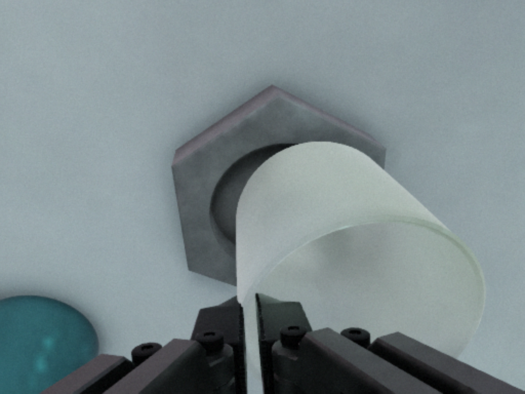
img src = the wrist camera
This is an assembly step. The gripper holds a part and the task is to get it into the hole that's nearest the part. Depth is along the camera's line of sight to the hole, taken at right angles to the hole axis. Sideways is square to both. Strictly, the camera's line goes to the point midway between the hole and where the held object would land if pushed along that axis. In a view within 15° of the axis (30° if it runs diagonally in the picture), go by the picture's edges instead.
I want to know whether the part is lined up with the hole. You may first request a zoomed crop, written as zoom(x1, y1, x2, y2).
zoom(140, 74, 460, 394)
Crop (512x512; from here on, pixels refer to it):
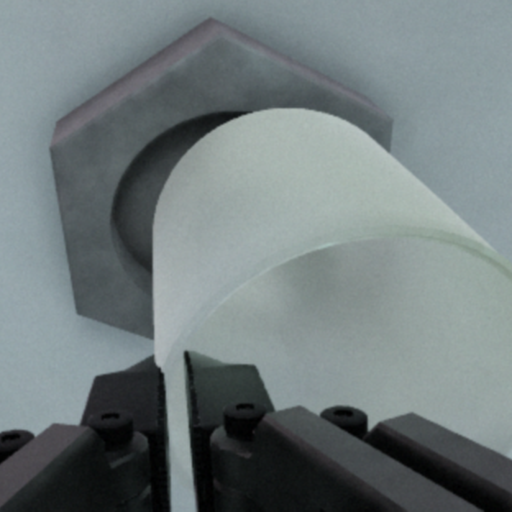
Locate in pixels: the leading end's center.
[275, 222]
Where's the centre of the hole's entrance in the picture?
[227, 222]
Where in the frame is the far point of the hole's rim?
[262, 309]
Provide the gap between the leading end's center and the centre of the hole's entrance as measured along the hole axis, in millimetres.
18.8 mm
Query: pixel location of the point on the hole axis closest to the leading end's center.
[236, 250]
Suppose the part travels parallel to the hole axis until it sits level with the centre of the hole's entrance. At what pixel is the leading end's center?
[263, 195]
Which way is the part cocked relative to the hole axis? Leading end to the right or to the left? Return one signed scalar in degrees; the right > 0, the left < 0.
0
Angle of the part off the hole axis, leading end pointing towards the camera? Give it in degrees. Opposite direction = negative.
0
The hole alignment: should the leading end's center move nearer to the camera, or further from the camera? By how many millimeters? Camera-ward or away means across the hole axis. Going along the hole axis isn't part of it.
further, 4.6 mm
